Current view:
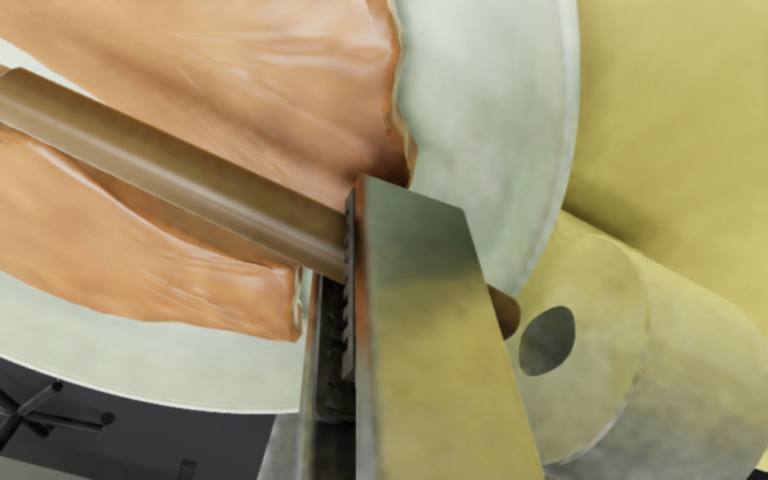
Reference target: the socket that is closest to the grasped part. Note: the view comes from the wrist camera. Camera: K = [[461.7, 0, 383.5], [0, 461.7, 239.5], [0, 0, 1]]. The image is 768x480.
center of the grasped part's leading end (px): [508, 325]
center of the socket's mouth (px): [545, 340]
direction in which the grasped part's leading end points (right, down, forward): [0.88, 0.41, 0.22]
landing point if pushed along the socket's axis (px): [549, 343]

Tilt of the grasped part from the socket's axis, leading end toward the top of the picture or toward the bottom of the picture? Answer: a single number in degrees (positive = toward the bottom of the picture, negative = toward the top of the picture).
0

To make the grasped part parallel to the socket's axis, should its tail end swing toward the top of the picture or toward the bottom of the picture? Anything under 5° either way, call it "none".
none

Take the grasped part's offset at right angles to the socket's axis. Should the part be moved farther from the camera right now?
Yes

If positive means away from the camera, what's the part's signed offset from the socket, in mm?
-1.8 mm
